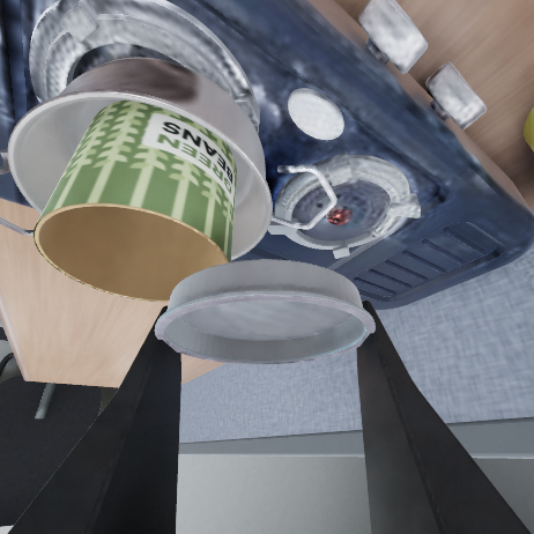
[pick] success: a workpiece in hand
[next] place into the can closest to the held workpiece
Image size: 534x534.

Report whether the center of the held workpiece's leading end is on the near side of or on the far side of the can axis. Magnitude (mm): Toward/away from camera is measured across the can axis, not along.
near side, 14.7 mm

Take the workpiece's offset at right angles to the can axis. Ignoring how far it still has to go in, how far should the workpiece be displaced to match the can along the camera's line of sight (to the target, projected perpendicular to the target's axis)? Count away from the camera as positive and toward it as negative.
+14.7 mm
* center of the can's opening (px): [141, 264]
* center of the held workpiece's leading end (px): [266, 307]
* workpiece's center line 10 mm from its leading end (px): [266, 337]
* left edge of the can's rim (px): [43, 252]
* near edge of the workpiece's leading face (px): [296, 260]
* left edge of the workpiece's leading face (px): [170, 298]
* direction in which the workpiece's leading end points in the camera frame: [-0.03, -0.85, 0.52]
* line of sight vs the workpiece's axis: 67 degrees
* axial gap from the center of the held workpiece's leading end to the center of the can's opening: 18.2 mm
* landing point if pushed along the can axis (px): [266, 259]
